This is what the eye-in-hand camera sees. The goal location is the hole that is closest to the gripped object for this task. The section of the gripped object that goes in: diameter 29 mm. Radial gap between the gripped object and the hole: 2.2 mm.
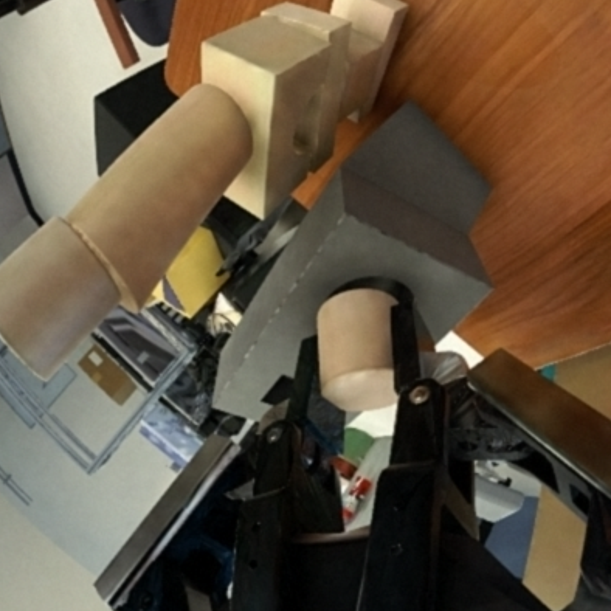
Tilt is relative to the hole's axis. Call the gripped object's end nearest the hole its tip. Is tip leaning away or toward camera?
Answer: toward
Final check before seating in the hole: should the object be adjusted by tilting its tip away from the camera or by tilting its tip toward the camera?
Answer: It should be adjusted by tilting its tip 8° away from the camera.
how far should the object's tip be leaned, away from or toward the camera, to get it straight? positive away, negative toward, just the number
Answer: +8°
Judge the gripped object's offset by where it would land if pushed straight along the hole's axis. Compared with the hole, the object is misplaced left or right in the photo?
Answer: Left
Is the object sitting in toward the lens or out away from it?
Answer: in
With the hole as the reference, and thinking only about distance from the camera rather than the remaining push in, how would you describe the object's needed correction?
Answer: Further from the camera
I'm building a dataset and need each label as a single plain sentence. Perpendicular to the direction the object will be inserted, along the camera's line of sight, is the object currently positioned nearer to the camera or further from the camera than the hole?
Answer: It is positioned nearer to the camera.
